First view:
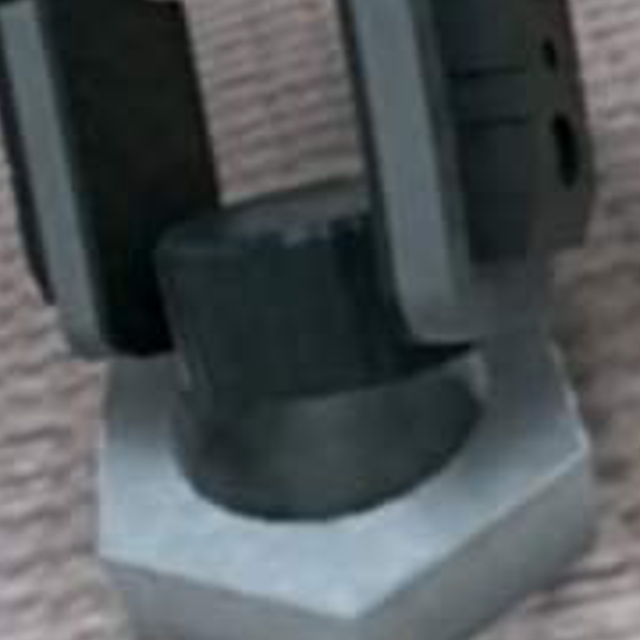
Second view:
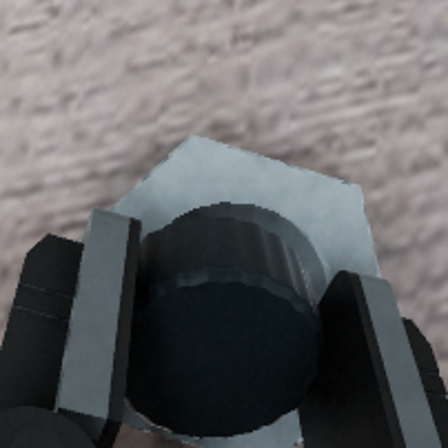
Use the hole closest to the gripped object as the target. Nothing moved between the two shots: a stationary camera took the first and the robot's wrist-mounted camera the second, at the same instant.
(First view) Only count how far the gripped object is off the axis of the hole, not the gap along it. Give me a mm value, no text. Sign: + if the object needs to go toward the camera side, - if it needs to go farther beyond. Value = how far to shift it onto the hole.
-2.6
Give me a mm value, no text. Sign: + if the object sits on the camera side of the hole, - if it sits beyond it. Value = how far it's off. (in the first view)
2.6
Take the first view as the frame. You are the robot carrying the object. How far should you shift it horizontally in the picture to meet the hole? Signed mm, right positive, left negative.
-3.0 mm
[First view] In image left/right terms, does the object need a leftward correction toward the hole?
Yes
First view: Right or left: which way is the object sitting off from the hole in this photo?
right
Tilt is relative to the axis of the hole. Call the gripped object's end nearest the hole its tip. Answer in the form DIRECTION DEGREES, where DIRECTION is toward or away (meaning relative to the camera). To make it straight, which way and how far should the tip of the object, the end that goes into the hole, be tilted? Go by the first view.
away 25
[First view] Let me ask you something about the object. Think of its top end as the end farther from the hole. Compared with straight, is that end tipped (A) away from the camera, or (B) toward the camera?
A
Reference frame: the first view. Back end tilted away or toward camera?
away
